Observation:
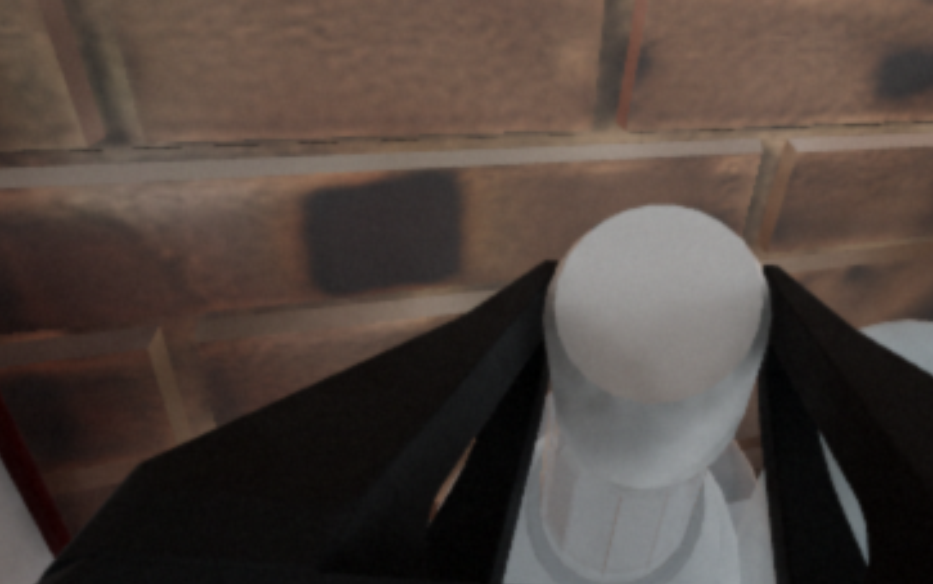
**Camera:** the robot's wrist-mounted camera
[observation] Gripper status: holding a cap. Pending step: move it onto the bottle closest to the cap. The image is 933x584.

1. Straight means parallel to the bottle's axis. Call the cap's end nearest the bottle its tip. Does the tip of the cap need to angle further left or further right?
Further left
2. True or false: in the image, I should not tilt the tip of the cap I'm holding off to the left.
False
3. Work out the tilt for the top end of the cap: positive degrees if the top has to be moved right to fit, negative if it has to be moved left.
+4°
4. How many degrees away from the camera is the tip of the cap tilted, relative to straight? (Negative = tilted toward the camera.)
15°
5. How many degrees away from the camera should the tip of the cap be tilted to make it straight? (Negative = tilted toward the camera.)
-15°
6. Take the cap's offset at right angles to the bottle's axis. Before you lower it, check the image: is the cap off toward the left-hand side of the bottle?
No
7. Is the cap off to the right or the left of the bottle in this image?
The right
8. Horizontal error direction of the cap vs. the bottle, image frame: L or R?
R
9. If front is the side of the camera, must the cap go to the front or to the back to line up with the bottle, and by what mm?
To the front, 2.6 mm.
